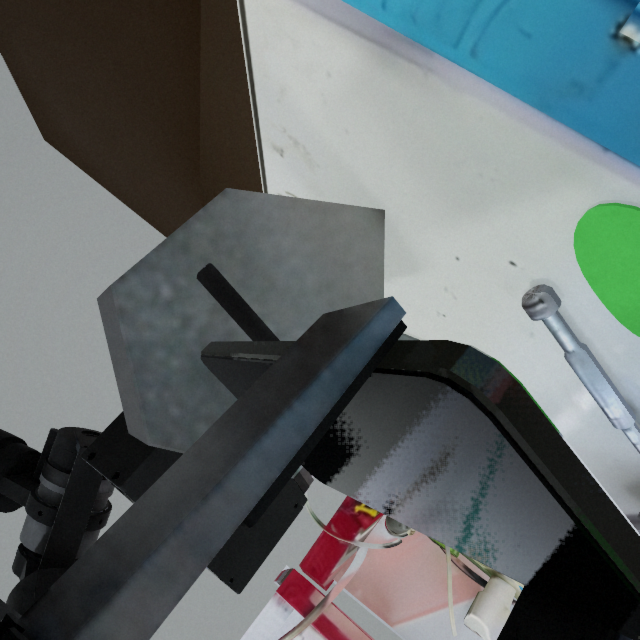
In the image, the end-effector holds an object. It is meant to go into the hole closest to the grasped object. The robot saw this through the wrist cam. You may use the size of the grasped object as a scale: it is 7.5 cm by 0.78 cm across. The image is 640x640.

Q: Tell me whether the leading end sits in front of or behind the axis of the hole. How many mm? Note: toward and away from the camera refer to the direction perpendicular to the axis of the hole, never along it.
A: in front, 6 mm
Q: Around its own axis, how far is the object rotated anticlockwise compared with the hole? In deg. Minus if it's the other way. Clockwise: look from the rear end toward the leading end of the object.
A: 1
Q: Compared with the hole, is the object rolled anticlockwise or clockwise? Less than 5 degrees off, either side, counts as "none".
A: none
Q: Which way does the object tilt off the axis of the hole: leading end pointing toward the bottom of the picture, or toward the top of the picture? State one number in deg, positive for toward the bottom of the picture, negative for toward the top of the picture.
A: -2
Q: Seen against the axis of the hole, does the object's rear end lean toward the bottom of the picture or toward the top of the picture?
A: down
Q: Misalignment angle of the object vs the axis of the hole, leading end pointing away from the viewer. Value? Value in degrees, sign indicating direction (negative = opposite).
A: 1
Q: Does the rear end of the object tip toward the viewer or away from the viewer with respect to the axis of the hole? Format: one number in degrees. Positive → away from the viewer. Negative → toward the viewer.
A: -1
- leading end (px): [263, 413]
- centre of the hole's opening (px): [260, 334]
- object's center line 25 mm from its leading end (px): [286, 420]
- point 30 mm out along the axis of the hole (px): [286, 330]
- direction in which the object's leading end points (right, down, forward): [-0.42, 0.03, 0.91]
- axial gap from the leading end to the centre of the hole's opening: 22 mm
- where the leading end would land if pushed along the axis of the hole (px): [245, 409]
